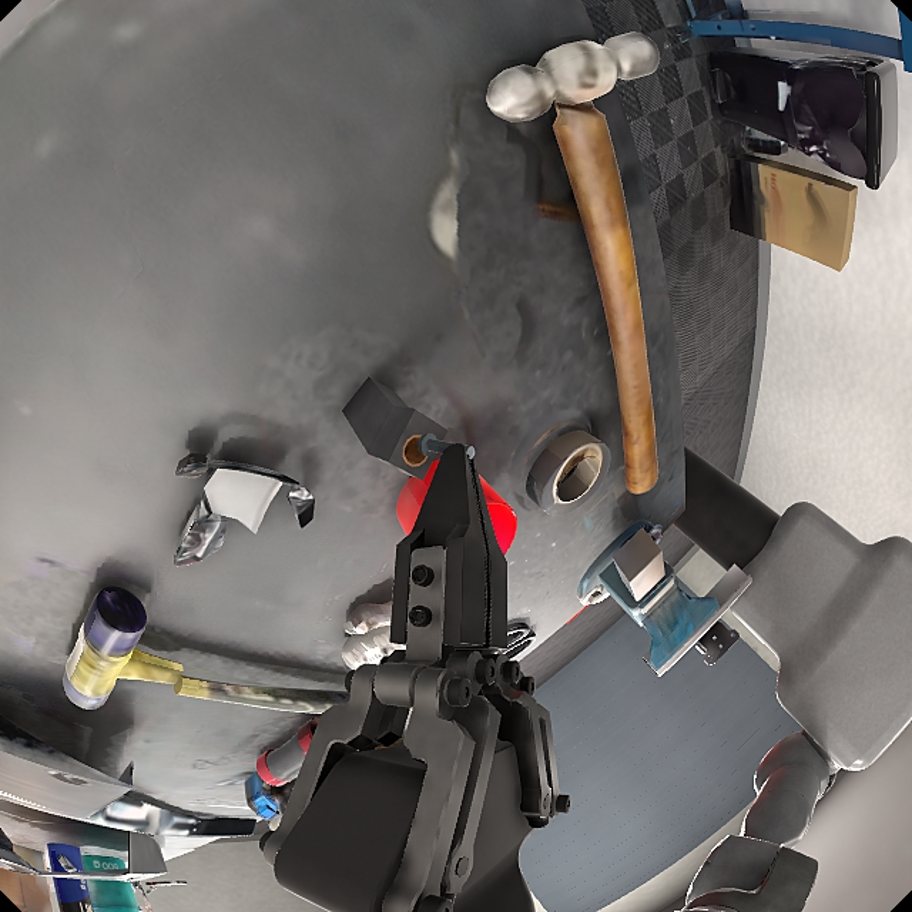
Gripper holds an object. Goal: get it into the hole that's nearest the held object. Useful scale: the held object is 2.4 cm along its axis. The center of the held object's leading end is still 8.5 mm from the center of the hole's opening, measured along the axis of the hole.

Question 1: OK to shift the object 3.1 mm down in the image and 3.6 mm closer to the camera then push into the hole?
Not yet. That move goes the wrong way. Tilt the object's tail end 3 deg down in the image and 11 deg closer to the camera, pivoting on its leading end. Shift the object 3.1 mm down in the image and 3.6 mm farther from the camera. Then guide it straight in.
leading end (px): (421, 443)
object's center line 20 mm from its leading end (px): (464, 451)
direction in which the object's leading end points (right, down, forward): [-0.71, -0.15, 0.69]
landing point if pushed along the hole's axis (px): (410, 440)
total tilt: 11 deg
